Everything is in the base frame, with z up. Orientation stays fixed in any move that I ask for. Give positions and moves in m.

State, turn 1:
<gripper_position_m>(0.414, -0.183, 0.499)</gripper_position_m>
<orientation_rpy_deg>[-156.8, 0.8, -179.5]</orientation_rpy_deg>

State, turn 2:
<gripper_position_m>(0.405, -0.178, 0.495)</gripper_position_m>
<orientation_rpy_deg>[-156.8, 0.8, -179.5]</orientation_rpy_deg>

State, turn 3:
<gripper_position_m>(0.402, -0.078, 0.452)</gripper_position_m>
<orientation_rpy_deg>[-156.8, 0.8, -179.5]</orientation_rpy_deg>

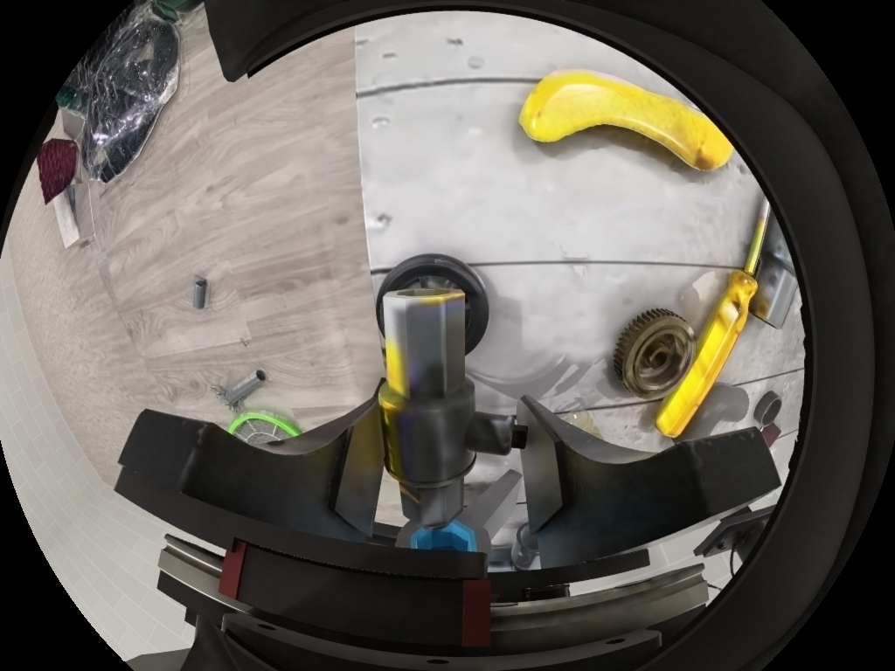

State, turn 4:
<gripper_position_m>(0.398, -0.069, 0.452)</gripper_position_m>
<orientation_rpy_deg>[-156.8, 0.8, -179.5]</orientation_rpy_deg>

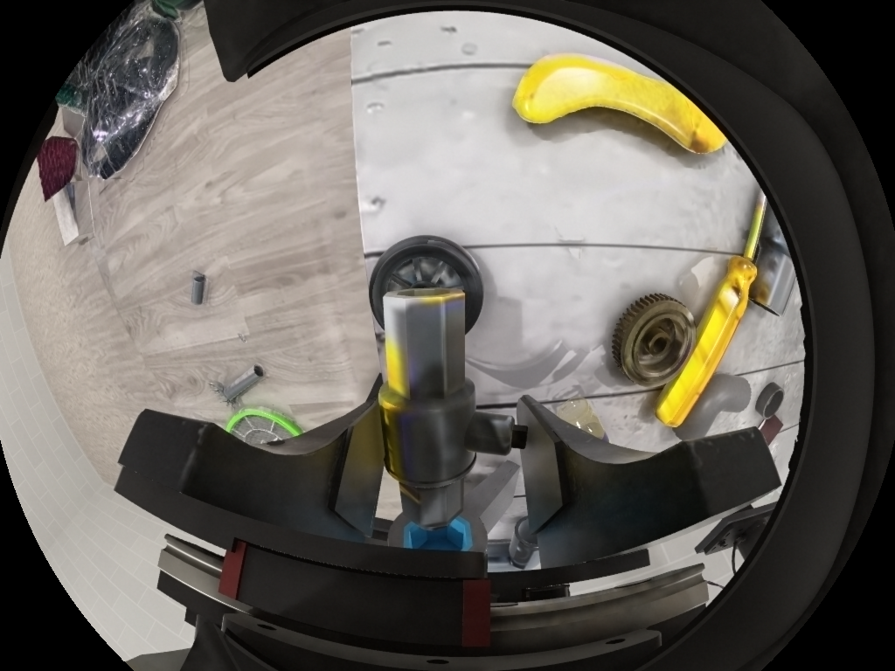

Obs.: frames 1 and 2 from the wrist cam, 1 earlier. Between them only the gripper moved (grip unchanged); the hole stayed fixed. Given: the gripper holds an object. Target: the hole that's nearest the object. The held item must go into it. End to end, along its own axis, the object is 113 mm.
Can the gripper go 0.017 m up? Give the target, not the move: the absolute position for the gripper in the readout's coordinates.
(0.398, -0.069, 0.469)
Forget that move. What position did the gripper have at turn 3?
(0.402, -0.078, 0.452)
